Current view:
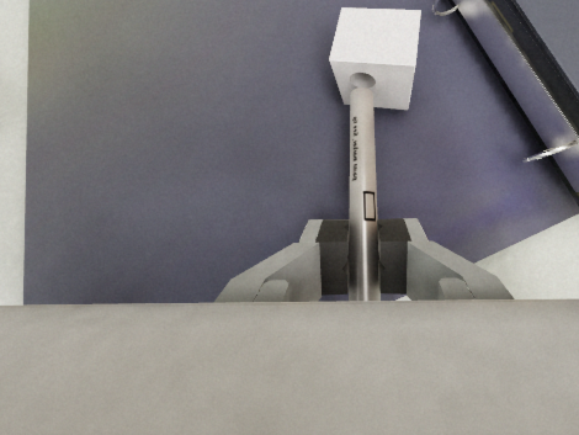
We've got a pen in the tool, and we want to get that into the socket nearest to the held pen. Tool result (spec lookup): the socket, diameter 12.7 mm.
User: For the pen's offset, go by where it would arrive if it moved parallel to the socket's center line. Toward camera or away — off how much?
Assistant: 2 mm away from the camera.
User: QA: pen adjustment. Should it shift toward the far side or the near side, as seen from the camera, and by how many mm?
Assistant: Near side, 2 mm
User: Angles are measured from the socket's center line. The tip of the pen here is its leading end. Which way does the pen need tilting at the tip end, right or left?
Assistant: Right
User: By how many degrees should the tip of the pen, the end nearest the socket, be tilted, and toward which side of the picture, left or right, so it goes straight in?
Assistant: 8.8° to the right
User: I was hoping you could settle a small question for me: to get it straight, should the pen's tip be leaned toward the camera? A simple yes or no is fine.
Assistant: Yes
